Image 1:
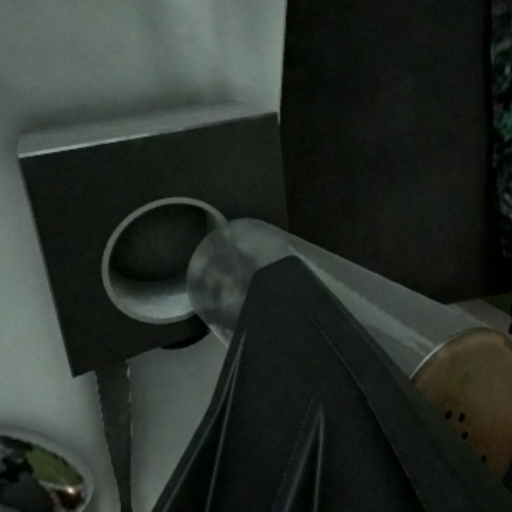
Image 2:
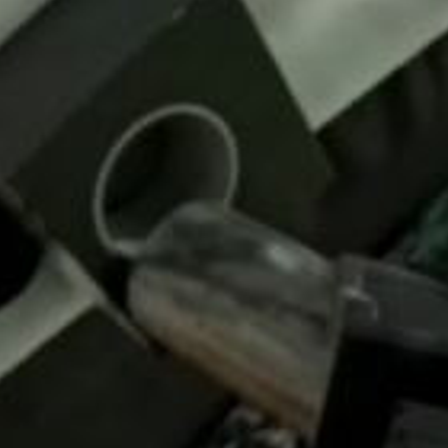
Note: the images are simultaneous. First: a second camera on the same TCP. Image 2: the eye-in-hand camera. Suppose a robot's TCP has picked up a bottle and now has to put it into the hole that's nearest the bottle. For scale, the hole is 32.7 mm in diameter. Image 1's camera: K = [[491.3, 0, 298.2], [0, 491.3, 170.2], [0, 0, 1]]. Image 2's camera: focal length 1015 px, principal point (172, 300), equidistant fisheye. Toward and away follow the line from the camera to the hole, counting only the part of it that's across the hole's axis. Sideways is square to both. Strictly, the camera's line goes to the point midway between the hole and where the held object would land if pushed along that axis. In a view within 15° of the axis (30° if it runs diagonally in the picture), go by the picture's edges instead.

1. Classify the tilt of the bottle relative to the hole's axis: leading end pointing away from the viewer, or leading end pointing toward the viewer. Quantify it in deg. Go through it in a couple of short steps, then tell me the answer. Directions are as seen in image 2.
If it were straight, the bottle would be seen about 46° from end-on
It's seen about 51° from end-on
Its tail end leans 51 - 46 = 5° away from the viewer, so its leading end points toward the viewer
So: Toward, 5°

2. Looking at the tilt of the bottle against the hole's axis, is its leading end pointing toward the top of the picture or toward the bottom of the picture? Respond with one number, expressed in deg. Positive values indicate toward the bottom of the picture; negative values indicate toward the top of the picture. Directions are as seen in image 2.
3

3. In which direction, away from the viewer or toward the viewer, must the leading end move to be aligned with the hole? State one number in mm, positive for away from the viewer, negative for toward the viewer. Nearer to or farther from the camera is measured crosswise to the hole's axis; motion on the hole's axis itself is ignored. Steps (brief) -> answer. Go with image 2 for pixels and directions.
Image 2: leading end at (186, 270), hole at (169, 187)
Image 1: leading end at (241, 273), hole at (173, 261)
Let g be the gap along the axis, d the offset away from image 2's camera, and s the offset downward in image 2
s ≈ 12.3 mm
In image 2 it looks 12.4 mm out along the axis: 0.67 g + 0.74 d - 0.03 s = 12.4
In image 1 it looks 13.9 mm across the axis (right is positive): 1.0 d - 0.08 s = 13.9
Solving: g = 2.6 mm, d = 14.9 mm
So: -14.9

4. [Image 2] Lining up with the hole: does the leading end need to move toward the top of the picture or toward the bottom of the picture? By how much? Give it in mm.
Up, 12.3 mm
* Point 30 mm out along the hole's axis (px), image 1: (205, 314)
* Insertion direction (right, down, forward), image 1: [-0.45, -0.22, 0.86]
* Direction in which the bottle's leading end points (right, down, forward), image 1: [-0.51, -0.12, 0.85]
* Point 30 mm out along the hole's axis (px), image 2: (261, 246)
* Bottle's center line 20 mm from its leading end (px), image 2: (252, 309)
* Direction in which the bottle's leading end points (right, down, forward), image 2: [-0.66, -0.42, 0.63]
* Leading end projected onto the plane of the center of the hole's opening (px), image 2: (178, 264)
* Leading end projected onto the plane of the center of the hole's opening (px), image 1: (238, 270)

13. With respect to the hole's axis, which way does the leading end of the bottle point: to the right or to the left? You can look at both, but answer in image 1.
Left

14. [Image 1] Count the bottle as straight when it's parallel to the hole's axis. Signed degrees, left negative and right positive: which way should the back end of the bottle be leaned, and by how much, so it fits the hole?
-4°

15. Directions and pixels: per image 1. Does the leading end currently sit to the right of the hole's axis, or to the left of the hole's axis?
Right
